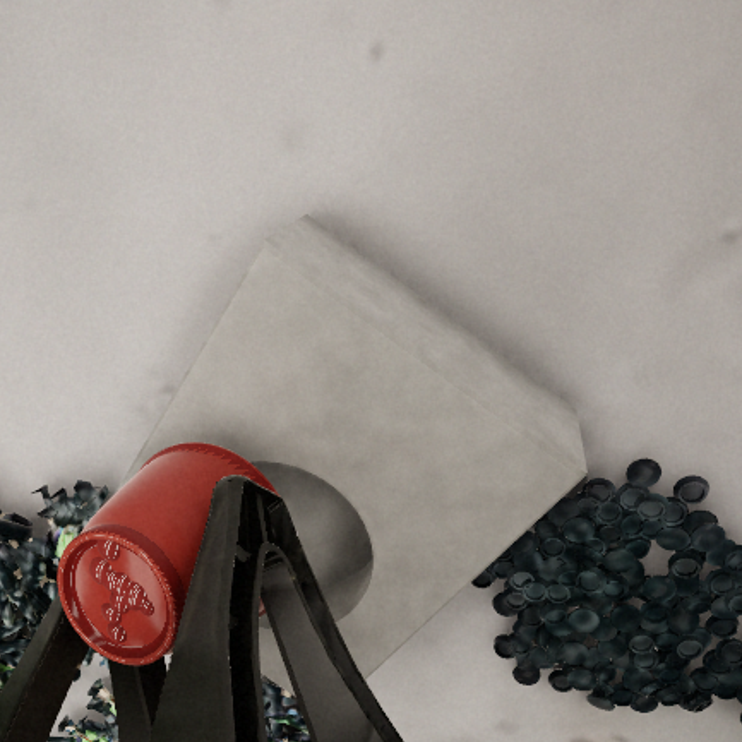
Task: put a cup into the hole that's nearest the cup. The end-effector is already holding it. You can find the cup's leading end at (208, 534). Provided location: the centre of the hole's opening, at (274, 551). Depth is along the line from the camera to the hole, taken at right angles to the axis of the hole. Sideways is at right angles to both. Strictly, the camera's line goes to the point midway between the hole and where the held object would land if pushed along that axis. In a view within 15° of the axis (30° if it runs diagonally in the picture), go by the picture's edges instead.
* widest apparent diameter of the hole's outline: 198 px
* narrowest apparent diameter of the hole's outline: 161 px
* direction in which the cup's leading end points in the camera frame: [0.47, -0.32, 0.82]
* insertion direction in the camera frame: [0.31, -0.47, 0.83]
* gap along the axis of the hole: 11.0 mm
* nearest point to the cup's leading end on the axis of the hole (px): (259, 579)

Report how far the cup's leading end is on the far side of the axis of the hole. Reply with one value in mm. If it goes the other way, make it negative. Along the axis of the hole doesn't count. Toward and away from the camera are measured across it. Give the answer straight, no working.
-2.9

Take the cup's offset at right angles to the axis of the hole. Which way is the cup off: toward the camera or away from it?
Toward the camera, 2.9 mm.

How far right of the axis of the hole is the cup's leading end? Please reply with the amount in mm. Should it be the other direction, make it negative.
-13.5

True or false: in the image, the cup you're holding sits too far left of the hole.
True

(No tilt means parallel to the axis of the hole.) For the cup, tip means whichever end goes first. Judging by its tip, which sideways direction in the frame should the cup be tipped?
Left

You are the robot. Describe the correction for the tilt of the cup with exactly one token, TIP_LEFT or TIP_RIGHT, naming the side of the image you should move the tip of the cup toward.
TIP_LEFT
